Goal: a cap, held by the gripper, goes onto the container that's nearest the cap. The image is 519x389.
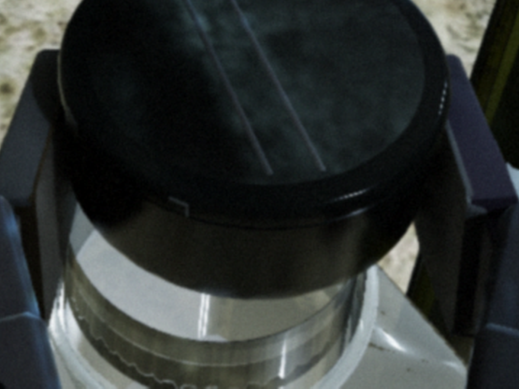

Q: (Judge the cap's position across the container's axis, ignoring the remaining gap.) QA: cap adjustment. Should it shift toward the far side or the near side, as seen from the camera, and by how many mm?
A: Near side, 5 mm

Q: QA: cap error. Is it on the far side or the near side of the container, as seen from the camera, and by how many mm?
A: Far side, 5 mm

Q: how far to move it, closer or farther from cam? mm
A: closer, 5 mm

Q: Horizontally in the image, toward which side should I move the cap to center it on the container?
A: The left.

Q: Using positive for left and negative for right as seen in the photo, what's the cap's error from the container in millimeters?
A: -4 mm

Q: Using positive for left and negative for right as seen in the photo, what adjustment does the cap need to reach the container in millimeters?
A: +4 mm
